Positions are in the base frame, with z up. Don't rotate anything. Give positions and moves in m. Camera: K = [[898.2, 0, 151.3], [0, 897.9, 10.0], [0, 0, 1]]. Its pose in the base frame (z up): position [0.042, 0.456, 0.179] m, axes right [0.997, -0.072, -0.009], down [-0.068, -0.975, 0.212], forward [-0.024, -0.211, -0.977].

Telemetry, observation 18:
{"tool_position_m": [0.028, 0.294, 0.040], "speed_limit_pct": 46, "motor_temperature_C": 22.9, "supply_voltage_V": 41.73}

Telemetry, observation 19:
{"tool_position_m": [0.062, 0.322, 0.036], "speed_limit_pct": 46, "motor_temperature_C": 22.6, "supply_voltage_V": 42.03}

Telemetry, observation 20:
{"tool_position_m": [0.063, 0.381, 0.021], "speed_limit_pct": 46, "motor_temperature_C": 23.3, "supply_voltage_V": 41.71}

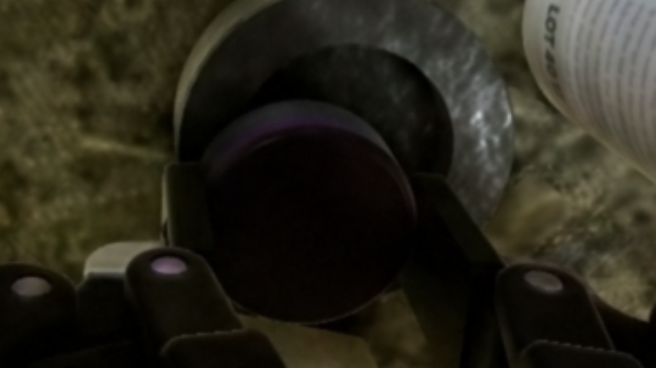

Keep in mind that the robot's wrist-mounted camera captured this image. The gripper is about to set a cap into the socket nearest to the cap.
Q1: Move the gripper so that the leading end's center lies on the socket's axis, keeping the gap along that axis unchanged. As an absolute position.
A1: [0.073, 0.389, 0.021]
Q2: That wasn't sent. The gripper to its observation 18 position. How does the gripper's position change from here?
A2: [-0.035, -0.087, 0.019]
